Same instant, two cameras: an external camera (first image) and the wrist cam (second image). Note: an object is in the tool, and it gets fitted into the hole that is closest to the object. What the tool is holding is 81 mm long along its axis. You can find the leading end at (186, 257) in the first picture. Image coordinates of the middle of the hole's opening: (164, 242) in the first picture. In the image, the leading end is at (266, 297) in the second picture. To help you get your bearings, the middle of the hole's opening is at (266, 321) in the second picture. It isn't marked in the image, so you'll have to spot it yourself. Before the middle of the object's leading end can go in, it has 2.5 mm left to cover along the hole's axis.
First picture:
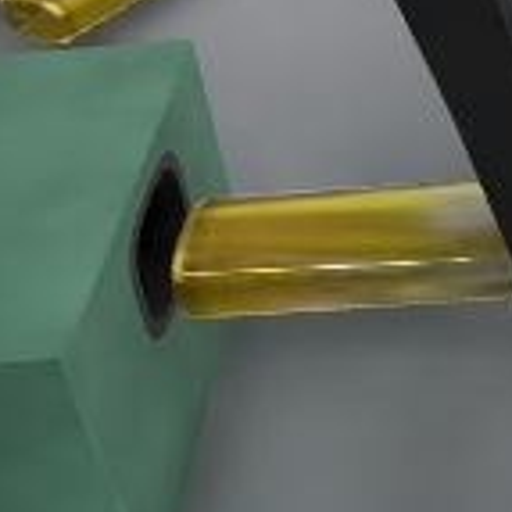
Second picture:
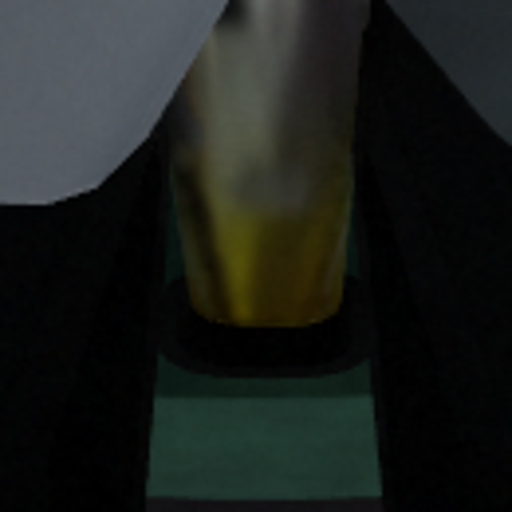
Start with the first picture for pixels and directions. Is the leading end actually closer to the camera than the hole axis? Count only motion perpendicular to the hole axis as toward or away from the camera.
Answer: no

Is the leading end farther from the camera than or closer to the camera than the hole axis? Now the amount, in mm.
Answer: farther, 1.4 mm

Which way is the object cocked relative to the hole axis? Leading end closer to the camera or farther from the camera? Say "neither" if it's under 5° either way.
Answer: neither

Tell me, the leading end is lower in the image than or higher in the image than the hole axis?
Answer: lower

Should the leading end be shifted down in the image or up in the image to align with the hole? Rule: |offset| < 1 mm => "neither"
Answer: up
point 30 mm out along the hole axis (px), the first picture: (381, 226)
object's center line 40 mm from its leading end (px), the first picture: (475, 237)
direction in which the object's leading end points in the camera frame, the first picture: [-1.00, 0.06, 0.07]
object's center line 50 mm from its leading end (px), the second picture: (260, 102)
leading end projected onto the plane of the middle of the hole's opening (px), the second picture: (266, 304)
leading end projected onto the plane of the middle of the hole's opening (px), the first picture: (168, 258)

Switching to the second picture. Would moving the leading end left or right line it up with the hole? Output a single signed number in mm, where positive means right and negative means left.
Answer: -0.3
